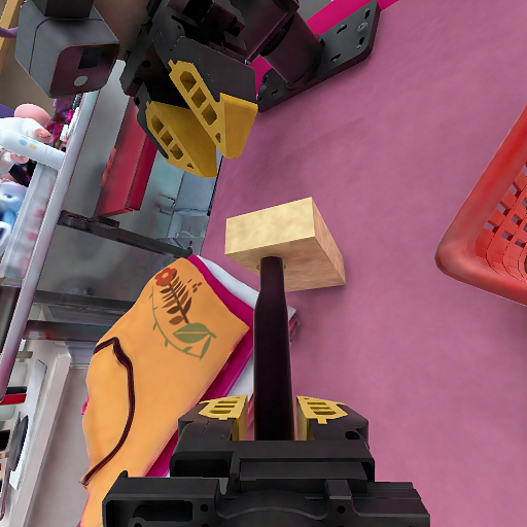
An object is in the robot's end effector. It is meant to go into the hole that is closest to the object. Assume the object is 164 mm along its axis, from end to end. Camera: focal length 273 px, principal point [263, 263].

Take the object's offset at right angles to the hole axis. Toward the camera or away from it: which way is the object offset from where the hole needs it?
Toward

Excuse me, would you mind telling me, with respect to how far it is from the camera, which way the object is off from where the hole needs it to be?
Too near the camera

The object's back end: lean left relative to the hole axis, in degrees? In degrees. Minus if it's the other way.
1
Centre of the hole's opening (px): [271, 267]
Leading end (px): [271, 259]
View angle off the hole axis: 70°
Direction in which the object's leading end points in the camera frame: [0.01, -0.94, 0.35]

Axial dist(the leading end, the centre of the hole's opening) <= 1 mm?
Yes
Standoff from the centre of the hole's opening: 0.3 mm
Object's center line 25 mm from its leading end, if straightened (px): [272, 292]
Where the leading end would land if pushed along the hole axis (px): [271, 259]
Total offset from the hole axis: 16.9 mm
